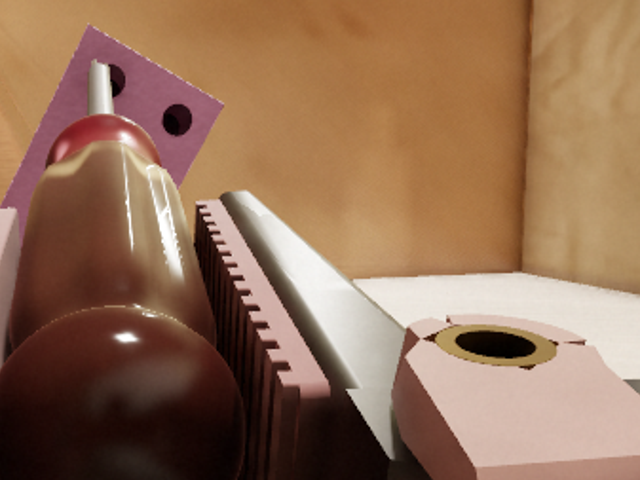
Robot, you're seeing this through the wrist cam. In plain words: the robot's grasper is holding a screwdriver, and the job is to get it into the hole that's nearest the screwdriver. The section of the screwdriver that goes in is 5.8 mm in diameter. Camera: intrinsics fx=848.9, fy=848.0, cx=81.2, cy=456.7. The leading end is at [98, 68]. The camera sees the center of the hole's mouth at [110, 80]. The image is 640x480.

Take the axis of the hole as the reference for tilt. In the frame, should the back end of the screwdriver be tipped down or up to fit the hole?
up
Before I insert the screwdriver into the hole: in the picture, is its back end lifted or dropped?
Dropped
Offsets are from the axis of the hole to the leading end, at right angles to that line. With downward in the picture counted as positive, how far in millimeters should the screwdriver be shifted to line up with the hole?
+1.5 mm
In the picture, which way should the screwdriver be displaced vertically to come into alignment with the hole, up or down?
Down
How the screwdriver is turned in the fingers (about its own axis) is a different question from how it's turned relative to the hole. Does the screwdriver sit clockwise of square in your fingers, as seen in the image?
Yes
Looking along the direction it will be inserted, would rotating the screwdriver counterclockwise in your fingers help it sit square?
Yes
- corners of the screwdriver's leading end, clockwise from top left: [92, 56], [109, 62], [104, 80], [87, 75]
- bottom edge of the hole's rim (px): [110, 97]
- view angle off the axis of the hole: 6 deg
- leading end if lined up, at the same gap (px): [111, 75]
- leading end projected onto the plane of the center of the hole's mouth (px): [97, 75]
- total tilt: 16 deg
